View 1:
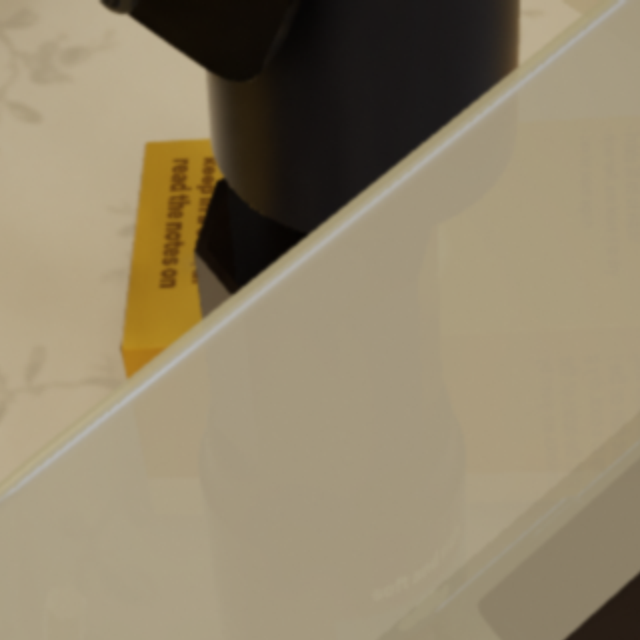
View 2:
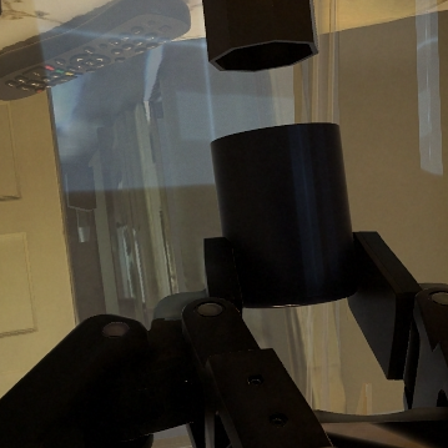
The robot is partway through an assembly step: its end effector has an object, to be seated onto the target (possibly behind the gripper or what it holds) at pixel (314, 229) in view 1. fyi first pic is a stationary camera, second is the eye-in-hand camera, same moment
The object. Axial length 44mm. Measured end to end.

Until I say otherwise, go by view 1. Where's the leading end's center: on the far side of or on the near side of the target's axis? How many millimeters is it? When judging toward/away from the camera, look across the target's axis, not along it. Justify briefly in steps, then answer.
View 1: leading end at [363, 127], target at [314, 229]
View 2: leading end at [273, 135], target at [264, 57]
Let g be the gap along the axis, d the offset away from view 1's camera, and s the offset to the right in view 1
s ≈ 6.3 mm
In view 1 it looks 11.1 mm out along the axis: 0.67 g + 0.74 d - 0.01 s = 11.1
In view 2 it looks 20.5 mm out along the axis: 0.97 g - 0.1 d + 0.23 s = 20.5
Solving: g = 19.4 mm, d = -2.5 mm
So: 2.5 mm to the near side
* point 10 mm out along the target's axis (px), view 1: [310, 171]
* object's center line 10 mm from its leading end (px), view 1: [361, 63]
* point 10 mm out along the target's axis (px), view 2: [268, 95]
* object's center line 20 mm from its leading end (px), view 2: [283, 209]
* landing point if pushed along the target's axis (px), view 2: [266, 63]
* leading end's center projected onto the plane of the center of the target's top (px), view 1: [368, 242]
